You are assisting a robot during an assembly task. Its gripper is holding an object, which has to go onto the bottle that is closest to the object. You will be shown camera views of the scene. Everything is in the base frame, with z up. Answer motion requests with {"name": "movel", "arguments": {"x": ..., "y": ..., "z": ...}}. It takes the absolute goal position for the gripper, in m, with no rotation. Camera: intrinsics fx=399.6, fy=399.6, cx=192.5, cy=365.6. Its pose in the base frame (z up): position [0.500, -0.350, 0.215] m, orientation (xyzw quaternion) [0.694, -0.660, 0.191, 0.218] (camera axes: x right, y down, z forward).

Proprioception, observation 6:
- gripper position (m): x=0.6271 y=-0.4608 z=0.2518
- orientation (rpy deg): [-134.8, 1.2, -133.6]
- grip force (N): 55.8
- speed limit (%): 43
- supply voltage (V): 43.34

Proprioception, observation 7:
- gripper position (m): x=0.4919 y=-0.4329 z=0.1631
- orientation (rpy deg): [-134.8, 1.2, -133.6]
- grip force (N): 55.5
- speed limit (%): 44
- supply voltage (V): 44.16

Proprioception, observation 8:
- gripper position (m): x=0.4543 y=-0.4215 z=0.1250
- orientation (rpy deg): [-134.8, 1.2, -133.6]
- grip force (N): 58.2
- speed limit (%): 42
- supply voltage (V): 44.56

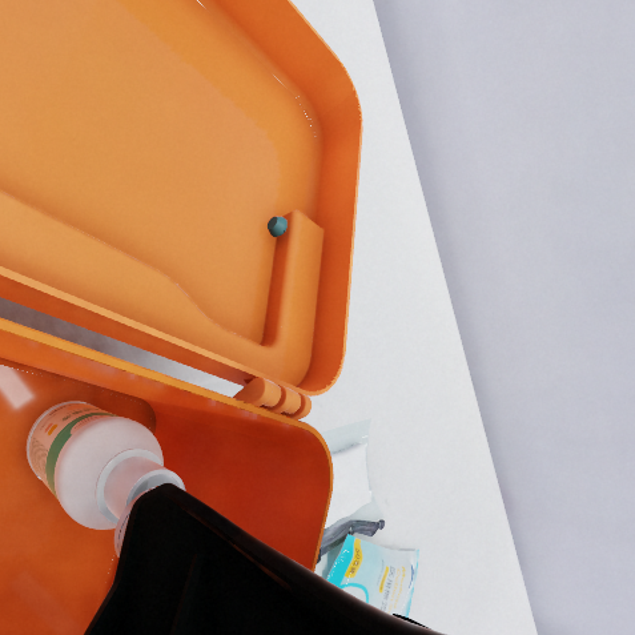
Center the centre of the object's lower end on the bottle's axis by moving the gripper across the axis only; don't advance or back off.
{"name": "movel", "arguments": {"x": 0.4599, "y": -0.4243, "z": 0.1250}}

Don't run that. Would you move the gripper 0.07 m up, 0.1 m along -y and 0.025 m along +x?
{"name": "movel", "arguments": {"x": 0.4793, "y": -0.5215, "z": 0.1950}}
